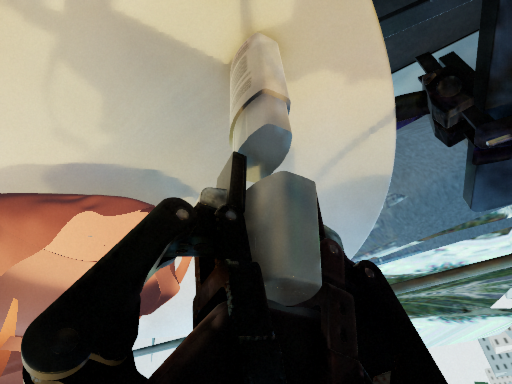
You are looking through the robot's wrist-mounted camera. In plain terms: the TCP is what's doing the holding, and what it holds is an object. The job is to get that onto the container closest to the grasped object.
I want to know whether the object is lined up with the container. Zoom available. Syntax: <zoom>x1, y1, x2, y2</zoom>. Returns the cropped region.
<zoom>170, 80, 440, 350</zoom>
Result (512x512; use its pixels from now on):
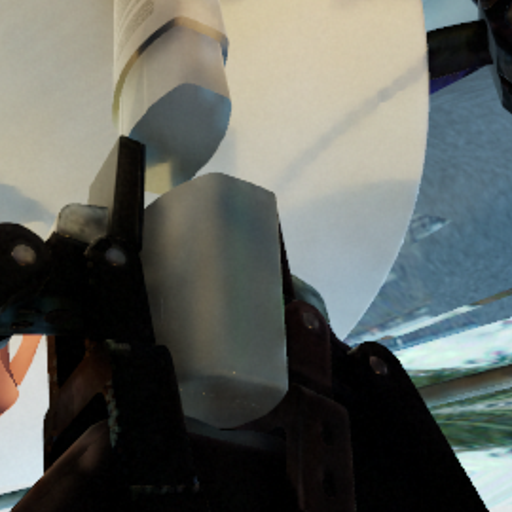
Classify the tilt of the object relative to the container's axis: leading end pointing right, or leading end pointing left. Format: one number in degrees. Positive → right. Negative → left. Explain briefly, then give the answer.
Leading end at (195, 229)
30 mm back along its center line: (192, 347)
If it were straight, that would be at (206, 340)
The difference has a component of 14.5 px left
At about 4.74 px/mm, that's 14.5 / 4.74 = 3.1 mm
Its tail end leans asin(3.1 / 30) = 6° that way, so its leading end points right
Answer: +6
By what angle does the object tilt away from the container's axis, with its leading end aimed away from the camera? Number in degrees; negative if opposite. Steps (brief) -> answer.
If it were straight, the object would be seen about 51° from end-on
It's seen about 58° from end-on
Its tail end leans 58 - 51 = 7° away from the camera, so its leading end points towards the camera
Answer: -7
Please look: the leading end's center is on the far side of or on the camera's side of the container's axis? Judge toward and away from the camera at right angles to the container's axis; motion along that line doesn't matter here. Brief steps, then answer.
Leading end at (195, 229), container at (171, 144)
Gap along the axis ≈ 27.7 mm
Pushed straight on, it lands at (187, 151)
Its miss has a component of 8.0 px away from the camera
Scale that way ≈ 2.7 px/mm
Offset = 8.0 / 2.7 = 3.0 mm
Answer: far side
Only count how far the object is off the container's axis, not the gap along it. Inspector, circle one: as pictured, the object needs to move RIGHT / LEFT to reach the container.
Left
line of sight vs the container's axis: 42°
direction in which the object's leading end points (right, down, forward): [0.05, -0.83, 0.56]
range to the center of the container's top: 15.5 cm
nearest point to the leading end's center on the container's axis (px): (177, 223)
